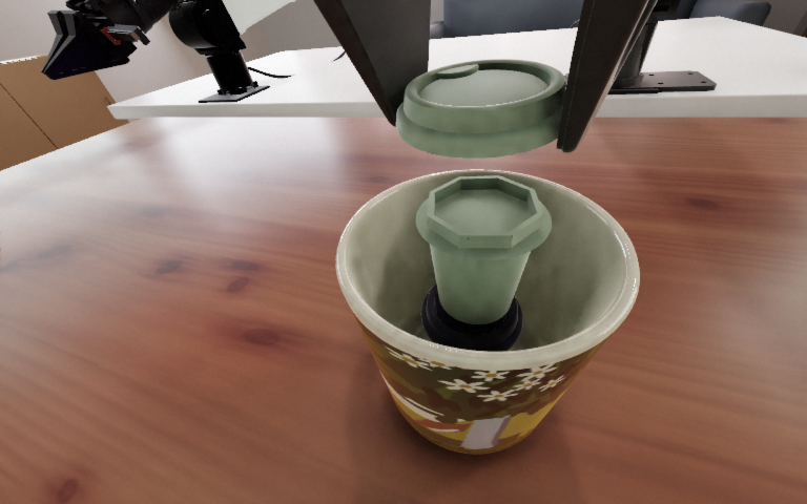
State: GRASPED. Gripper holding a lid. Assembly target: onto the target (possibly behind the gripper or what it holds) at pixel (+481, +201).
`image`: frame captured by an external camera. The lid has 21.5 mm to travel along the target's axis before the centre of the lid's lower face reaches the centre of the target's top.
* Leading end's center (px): (478, 117)
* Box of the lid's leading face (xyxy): [397, 88, 571, 159]
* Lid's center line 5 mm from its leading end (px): (480, 92)
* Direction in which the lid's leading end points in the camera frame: [0.12, 0.70, 0.70]
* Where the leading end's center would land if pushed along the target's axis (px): (473, 202)
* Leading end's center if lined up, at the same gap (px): (488, 116)
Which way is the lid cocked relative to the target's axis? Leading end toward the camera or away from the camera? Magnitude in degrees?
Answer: Away, 4 deg
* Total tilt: 4 deg
